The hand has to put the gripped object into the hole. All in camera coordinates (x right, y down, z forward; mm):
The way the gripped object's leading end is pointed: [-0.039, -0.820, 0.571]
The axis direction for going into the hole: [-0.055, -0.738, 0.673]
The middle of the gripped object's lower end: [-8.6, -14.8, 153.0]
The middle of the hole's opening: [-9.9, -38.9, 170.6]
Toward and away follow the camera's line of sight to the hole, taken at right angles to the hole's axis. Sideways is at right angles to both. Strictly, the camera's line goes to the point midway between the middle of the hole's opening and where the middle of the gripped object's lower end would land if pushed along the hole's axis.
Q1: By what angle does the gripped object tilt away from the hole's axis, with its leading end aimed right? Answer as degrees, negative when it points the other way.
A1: 0.8
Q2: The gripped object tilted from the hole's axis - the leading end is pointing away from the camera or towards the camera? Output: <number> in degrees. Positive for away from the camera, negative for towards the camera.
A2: -7.5
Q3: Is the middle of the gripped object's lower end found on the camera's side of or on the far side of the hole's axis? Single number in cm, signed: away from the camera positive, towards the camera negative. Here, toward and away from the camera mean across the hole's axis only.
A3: 0.32
